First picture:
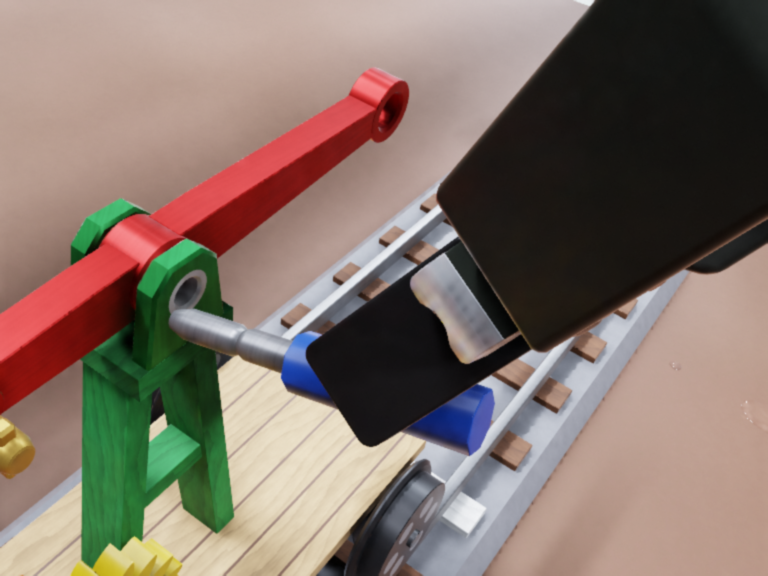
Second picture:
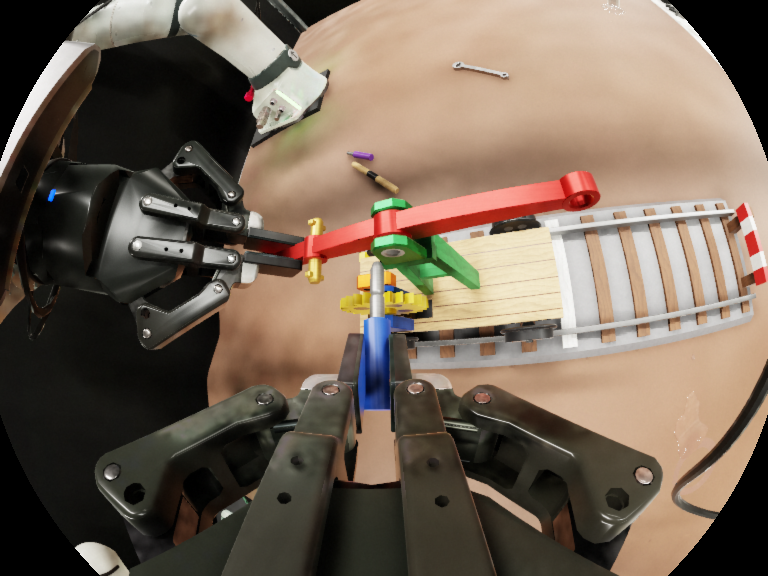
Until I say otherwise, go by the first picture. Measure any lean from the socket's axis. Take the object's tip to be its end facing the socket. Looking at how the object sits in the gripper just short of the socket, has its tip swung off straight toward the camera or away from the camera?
Its tip has swung 7° away from the camera.

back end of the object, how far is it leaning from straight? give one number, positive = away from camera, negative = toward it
-7°

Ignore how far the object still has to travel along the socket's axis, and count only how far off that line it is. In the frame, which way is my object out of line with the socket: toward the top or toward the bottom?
bottom

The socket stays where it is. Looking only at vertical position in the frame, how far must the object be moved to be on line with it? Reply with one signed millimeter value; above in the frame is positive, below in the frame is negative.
+6 mm

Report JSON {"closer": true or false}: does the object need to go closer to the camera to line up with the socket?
{"closer": false}

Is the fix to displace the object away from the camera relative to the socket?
Yes

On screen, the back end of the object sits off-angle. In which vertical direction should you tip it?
Down

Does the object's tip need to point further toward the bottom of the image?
No
